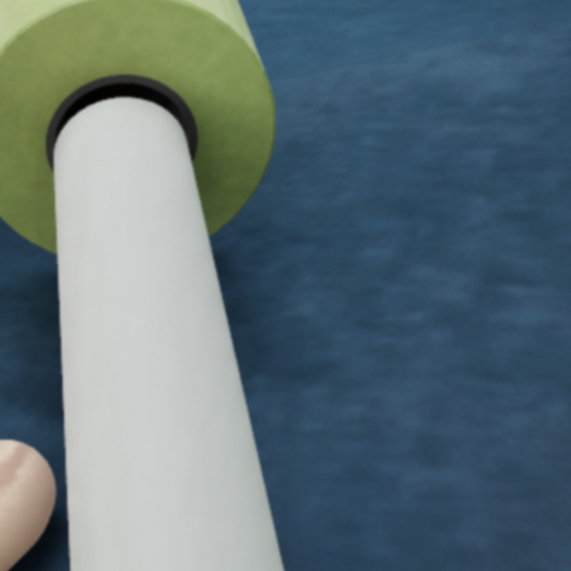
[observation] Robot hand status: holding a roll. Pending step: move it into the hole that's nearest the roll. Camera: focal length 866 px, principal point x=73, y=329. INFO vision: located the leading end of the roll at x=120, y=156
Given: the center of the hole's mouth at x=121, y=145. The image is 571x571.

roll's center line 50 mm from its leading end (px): x=137, y=285
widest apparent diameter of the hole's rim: 135 px
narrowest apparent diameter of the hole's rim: 118 px
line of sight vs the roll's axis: 35 degrees
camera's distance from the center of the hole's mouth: 24.1 cm
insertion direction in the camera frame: [-0.01, -0.68, 0.74]
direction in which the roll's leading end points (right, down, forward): [-0.04, -0.72, 0.69]
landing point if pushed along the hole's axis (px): x=119, y=144
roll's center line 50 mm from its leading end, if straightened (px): x=132, y=274
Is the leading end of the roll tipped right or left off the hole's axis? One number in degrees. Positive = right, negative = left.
-1
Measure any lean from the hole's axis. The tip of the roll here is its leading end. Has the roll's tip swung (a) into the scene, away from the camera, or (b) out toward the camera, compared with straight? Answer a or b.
b
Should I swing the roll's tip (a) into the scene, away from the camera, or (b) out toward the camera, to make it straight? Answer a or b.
a
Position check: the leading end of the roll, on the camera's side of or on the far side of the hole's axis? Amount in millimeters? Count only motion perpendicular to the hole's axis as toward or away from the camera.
0 mm
